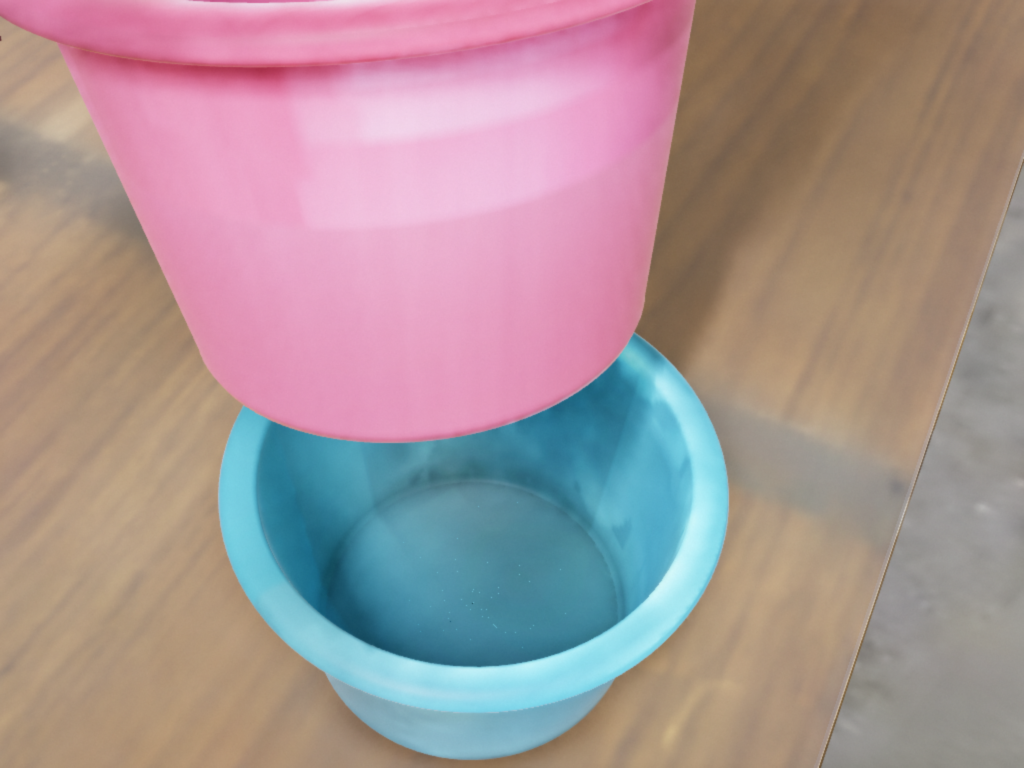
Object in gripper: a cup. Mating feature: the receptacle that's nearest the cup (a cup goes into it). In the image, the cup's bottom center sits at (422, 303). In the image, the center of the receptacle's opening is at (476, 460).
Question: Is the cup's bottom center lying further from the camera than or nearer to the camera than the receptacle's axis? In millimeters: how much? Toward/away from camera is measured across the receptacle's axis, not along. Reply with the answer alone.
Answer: 3.1 mm nearer
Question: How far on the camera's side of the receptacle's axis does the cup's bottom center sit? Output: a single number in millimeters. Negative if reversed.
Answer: 3.1
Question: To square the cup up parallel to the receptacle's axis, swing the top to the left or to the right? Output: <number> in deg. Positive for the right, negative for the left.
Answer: 5
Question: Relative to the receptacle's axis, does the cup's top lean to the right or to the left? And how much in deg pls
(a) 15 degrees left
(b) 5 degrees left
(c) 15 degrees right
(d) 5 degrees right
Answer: b
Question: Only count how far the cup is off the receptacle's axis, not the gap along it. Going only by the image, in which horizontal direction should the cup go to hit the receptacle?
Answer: Rightward
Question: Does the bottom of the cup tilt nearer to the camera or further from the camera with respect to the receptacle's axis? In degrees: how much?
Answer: 13 degrees nearer
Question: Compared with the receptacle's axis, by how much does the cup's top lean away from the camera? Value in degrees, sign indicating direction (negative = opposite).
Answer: 13
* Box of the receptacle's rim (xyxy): [255, 301, 694, 665]
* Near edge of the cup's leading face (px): (412, 448)
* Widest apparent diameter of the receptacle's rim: 439 px
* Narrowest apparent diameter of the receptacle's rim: 362 px
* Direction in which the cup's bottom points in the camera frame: [0.06, 0.79, 0.62]
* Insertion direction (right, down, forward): [-0.04, 0.63, 0.78]
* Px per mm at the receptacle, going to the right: 6.8
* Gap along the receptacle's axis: 37.1 mm
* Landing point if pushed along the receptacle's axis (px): (428, 478)
